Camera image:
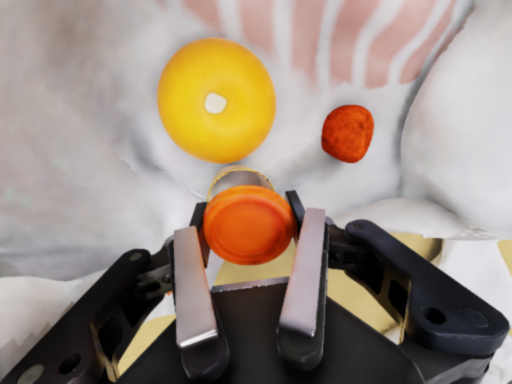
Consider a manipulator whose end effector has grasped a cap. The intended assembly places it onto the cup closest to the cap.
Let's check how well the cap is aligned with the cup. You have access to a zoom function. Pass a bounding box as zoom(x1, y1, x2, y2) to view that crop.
zoom(160, 140, 310, 290)
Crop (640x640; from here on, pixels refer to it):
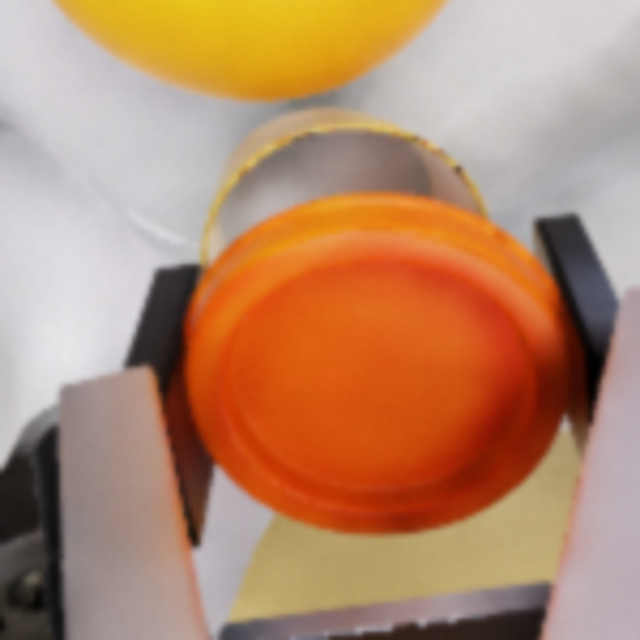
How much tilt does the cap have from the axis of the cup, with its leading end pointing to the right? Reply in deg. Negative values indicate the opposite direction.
+10
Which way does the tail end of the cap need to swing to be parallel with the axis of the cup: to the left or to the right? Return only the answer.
Right
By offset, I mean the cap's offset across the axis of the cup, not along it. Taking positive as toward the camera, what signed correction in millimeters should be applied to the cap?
+5 mm
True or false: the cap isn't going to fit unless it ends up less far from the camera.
True
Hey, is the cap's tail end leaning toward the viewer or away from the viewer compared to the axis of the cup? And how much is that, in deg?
Away, 2°
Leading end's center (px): (379, 359)
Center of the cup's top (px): (352, 259)
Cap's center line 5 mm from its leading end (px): (379, 380)
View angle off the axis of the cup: 24°
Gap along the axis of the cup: 24 mm
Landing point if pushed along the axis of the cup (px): (354, 286)
